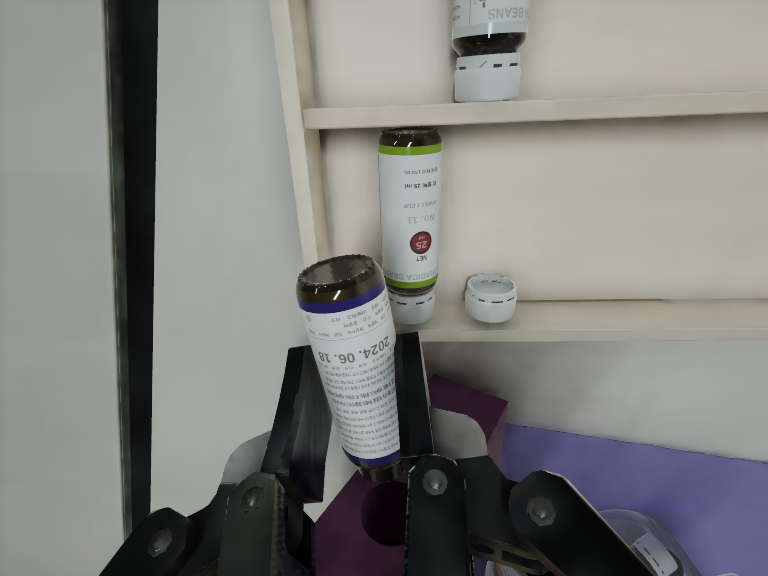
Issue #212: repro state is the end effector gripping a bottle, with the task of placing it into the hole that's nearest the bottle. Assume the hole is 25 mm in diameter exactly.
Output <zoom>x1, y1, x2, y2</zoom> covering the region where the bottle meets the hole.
<zoom>230, 116, 690, 576</zoom>
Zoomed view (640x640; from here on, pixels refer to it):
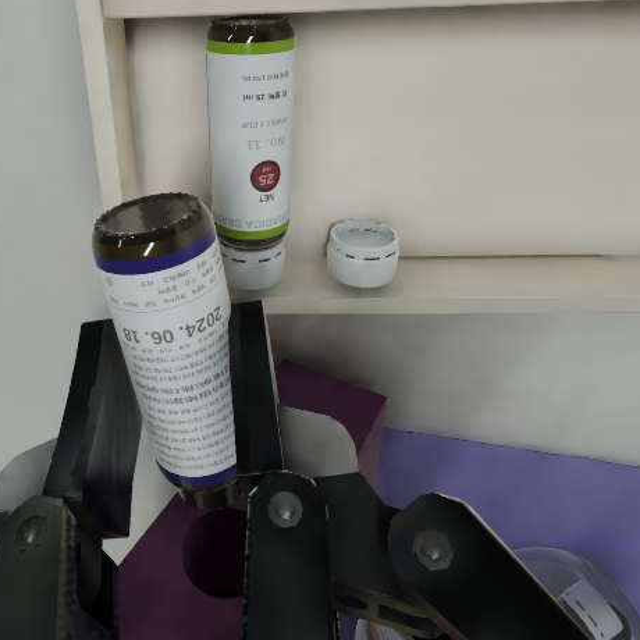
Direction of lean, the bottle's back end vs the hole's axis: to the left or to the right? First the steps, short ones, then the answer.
Leading end at (214, 476)
50 mm back along its center line: (170, 301)
If it were straight, that would be at (204, 306)
The difference has a component of 34.5 px to the left
At about 4.95 px/mm, that's 34.5 / 4.95 = 7.0 mm
Its back end leans asin(7.0 / 50) = 8° that way, so its leading end points to the right
Answer: left
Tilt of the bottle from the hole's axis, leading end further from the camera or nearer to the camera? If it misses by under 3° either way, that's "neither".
nearer
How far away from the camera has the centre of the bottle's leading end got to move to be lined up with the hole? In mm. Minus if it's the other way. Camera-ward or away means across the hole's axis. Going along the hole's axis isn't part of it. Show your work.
Leading end at (214, 476), hole at (227, 549)
Gap along the axis ≈ 30.3 mm
Pushed straight in, it lands at (219, 554)
Its miss has a component of 3.7 px nearer to the camera
Scale that way ≈ 3.61 px/mm
Offset = 3.7 / 3.61 = 1.0 mm
Answer: 1.0
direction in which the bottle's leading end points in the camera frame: [0.18, 0.89, 0.41]
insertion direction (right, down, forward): [0.04, 0.88, 0.47]
